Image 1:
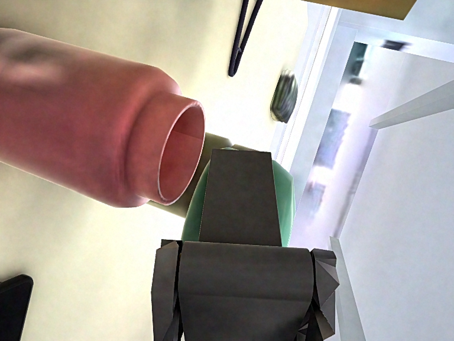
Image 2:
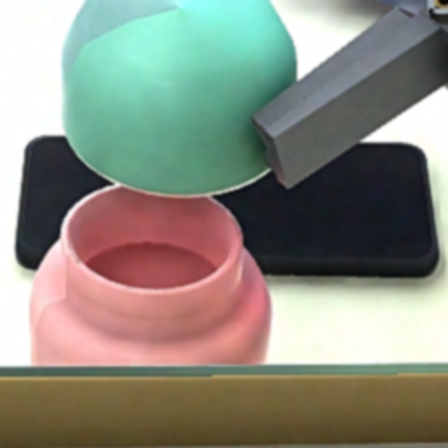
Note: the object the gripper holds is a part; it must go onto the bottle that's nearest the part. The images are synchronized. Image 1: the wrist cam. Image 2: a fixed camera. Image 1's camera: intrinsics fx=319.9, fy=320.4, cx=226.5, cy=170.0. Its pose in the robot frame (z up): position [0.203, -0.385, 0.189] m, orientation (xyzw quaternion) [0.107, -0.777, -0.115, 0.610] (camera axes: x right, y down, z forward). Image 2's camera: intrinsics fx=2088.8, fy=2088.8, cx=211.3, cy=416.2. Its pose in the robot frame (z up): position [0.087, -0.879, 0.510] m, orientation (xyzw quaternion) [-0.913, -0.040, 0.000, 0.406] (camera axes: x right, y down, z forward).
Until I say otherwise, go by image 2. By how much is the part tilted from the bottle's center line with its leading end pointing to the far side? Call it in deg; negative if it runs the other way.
4
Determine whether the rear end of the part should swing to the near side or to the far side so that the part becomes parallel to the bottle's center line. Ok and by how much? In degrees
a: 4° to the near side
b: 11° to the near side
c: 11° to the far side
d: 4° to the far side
d
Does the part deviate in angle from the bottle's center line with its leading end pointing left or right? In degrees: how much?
1° right
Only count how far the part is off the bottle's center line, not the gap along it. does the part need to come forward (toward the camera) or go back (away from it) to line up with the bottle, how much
forward, 25.9 mm
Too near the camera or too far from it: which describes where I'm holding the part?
Too far from it.
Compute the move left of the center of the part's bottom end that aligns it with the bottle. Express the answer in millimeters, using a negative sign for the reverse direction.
7.3
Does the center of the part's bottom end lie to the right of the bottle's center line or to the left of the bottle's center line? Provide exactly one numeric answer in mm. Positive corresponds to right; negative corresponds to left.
7.3
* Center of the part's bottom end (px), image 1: (208, 218)
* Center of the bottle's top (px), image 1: (183, 154)
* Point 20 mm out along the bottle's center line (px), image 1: (218, 165)
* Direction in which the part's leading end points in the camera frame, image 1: [-0.94, -0.24, 0.23]
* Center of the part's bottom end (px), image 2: (178, 120)
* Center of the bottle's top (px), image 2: (151, 236)
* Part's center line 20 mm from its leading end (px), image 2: (178, 66)
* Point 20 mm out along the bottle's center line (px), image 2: (152, 182)
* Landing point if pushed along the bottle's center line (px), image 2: (176, 186)
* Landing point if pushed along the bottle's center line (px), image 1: (164, 202)
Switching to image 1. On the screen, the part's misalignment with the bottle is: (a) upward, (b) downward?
(b) downward
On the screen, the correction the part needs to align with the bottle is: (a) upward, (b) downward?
(a) upward
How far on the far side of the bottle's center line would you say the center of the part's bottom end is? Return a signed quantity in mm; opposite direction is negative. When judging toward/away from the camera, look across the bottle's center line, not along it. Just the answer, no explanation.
-1.9
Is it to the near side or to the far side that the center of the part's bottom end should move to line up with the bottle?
Far side
